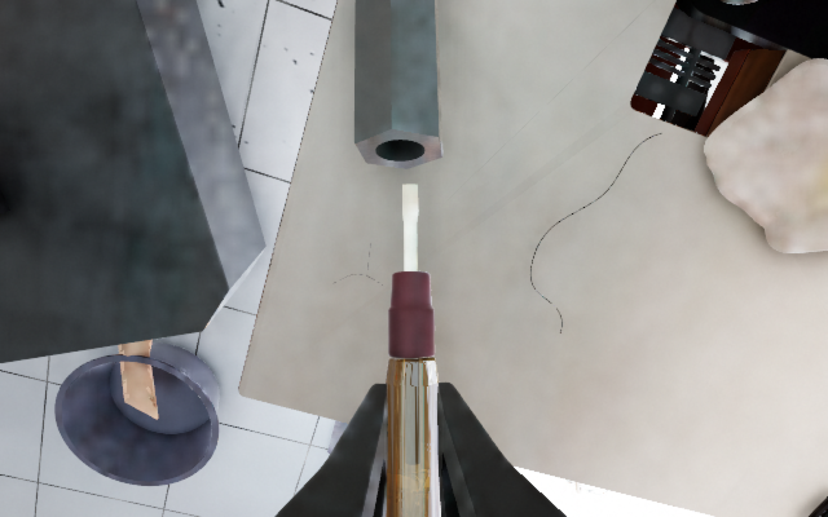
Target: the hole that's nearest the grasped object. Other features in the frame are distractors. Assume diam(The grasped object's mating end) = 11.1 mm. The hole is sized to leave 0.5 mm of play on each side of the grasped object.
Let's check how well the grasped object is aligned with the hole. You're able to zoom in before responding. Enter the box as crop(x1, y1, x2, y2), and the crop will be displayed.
crop(310, 50, 580, 320)
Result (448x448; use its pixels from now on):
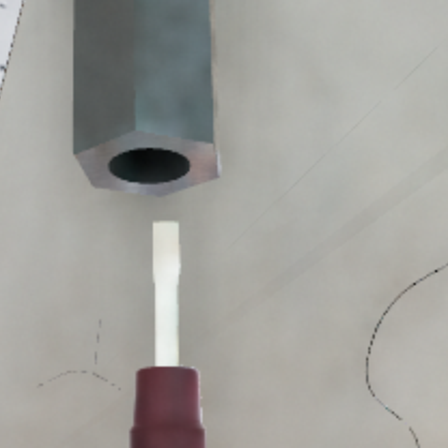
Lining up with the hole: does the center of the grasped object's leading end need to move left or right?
Left
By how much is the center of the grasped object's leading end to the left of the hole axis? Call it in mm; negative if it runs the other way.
-2.3
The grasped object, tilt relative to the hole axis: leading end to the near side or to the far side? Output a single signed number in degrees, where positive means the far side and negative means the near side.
-4.6
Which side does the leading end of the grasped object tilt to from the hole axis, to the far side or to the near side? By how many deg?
Near side, 4.6 degrees
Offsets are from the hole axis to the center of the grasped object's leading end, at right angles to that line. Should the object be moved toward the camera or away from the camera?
toward the camera
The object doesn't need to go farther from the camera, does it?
No, it doesn't.
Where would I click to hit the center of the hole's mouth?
[149, 166]
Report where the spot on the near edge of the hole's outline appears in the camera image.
[148, 147]
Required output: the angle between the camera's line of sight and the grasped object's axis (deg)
73.5 degrees
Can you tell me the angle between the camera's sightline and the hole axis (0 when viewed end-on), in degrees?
64.9 degrees
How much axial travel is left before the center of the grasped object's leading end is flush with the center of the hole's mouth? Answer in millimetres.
7.6 mm
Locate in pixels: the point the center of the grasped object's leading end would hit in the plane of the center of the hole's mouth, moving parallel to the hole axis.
[164, 175]
